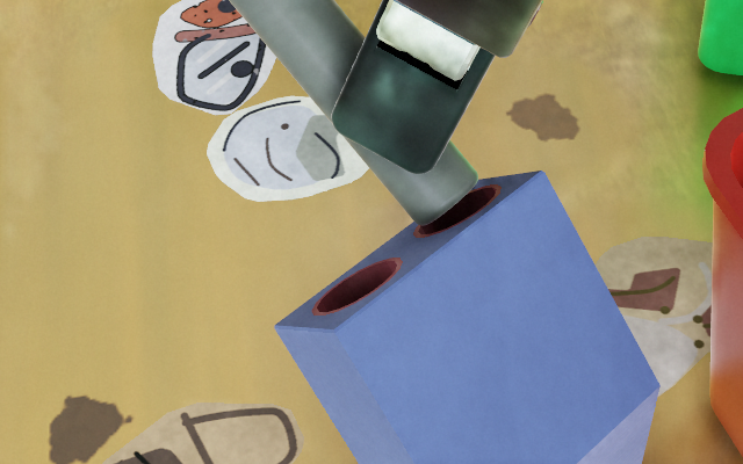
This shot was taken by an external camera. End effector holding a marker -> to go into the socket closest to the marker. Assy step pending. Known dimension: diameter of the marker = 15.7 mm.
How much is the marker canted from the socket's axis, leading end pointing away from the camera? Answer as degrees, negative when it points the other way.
-7.9
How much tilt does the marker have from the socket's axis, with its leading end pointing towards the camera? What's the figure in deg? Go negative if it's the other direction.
7.9
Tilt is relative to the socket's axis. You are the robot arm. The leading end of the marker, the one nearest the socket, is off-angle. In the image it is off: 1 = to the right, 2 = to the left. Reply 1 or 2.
1
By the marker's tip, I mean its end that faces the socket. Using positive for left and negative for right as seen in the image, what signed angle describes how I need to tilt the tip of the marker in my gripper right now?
10.3°
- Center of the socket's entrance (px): [457, 210]
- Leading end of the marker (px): [451, 204]
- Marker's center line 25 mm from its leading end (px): [370, 107]
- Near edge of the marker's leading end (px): [452, 208]
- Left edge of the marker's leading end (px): [420, 229]
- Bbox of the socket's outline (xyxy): [418, 187, 496, 234]
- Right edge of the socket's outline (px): [495, 188]
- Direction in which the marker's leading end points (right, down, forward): [0.64, 0.76, 0.07]
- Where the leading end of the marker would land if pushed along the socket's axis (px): [455, 211]
